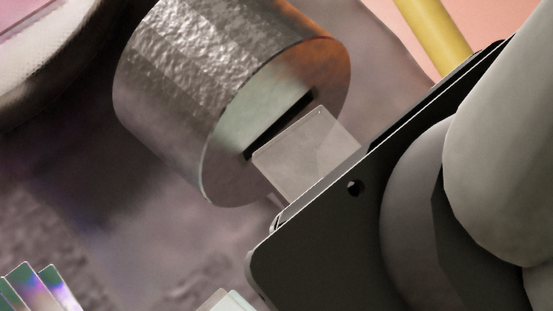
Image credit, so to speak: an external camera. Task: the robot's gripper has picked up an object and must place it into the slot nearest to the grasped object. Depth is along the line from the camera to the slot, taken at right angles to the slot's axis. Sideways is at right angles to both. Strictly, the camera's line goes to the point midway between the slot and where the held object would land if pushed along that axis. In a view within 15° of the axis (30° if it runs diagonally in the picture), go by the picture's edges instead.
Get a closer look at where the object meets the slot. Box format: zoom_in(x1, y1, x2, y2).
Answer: zoom_in(220, 70, 350, 200)
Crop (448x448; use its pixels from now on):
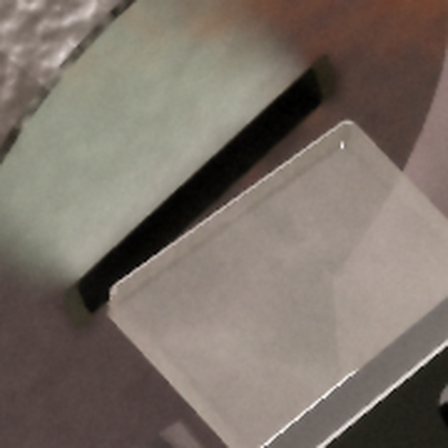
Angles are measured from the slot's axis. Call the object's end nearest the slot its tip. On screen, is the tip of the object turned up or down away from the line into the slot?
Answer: up
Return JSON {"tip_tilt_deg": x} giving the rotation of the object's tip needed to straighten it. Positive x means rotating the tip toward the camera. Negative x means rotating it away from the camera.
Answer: {"tip_tilt_deg": -10}
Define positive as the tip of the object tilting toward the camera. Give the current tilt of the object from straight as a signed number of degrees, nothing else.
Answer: 10
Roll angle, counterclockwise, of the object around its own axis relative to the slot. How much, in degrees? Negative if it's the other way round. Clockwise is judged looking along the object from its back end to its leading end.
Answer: -9
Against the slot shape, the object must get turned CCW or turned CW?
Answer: CCW
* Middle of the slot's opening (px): (201, 191)
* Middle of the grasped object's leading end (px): (227, 213)
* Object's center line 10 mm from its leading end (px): (298, 289)
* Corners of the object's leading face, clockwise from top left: (106, 288), (349, 114), (344, 140), (103, 312)
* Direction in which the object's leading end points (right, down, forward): [-0.65, -0.70, 0.31]
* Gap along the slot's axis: 4 mm
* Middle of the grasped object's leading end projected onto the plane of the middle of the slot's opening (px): (199, 190)
